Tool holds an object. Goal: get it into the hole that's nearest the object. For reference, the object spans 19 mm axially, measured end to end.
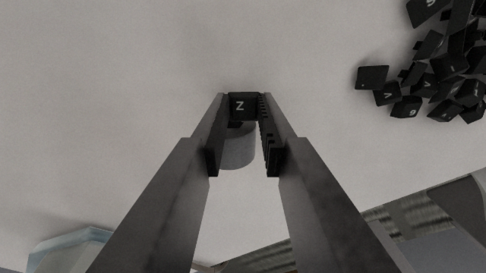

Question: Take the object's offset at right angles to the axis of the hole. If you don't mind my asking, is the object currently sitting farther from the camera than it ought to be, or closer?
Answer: closer
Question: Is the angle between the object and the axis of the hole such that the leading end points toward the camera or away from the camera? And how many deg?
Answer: 0.1° toward
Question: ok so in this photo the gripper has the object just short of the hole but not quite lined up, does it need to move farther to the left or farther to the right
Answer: farther to the left
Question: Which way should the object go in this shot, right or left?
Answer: It should go left.
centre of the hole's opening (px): (228,123)
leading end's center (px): (244,122)
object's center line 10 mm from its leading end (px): (244,107)
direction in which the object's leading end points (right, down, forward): [0.01, 0.84, 0.54]
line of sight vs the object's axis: 62.1°
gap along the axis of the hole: 3.0 mm
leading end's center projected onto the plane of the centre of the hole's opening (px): (244,126)
